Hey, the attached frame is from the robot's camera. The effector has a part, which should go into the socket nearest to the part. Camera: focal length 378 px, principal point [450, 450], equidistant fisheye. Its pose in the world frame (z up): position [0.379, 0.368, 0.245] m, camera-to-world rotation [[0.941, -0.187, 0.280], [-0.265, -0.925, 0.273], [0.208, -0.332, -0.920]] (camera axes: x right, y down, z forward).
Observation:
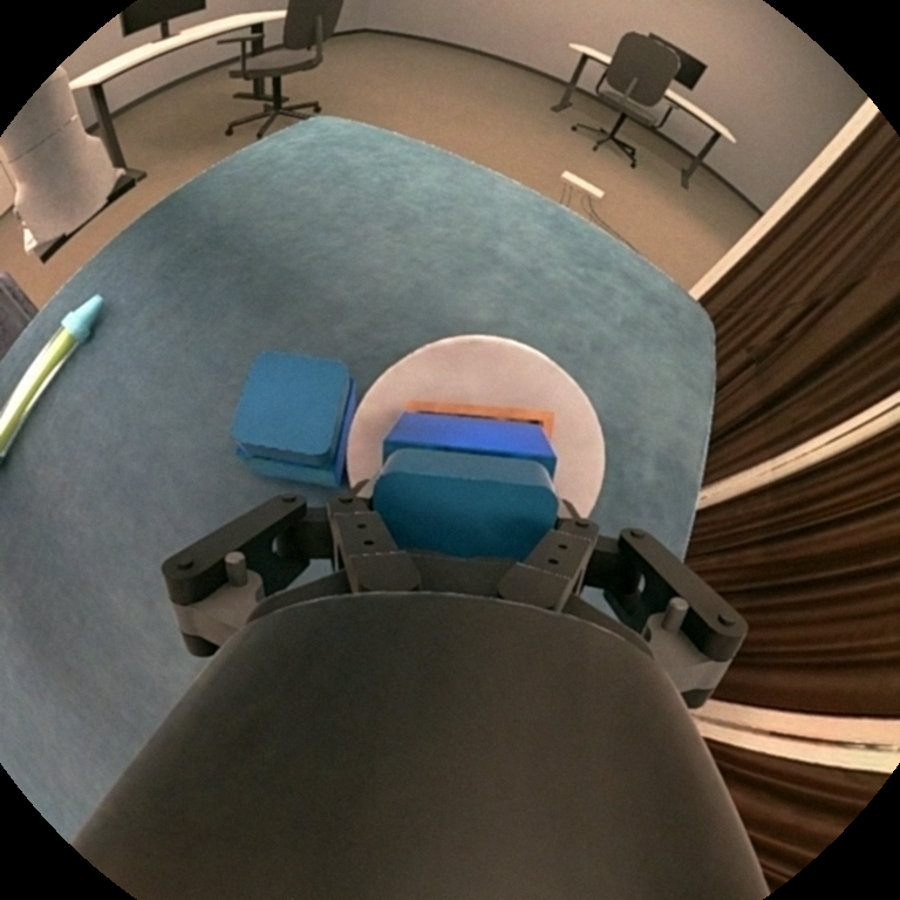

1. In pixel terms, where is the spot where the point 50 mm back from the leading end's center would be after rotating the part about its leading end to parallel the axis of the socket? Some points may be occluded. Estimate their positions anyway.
[459, 544]

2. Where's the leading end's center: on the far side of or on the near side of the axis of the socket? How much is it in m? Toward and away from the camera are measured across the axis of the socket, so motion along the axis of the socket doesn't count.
Near side, 0.004 m

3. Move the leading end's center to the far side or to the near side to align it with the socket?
Far side

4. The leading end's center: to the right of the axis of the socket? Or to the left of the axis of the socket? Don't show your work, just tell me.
Left

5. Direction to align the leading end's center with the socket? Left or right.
Right

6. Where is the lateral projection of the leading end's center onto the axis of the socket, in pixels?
[474, 490]

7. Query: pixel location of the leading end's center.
[465, 481]

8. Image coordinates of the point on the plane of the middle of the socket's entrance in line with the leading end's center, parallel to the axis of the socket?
[467, 465]

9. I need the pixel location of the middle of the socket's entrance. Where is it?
[475, 474]

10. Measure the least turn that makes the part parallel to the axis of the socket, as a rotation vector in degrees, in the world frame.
[0, -1, 0]

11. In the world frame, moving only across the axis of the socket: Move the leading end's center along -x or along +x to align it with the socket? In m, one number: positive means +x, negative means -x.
0.003

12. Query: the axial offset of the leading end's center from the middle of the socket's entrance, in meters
0.018 m

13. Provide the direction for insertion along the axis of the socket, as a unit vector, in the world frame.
[0.40, 0.57, -0.72]

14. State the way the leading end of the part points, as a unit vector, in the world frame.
[0.40, 0.57, -0.72]

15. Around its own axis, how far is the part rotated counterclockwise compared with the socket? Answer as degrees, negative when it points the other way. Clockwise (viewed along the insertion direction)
-1

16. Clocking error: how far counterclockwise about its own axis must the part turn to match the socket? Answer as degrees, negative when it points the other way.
1

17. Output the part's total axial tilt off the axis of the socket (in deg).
1 deg
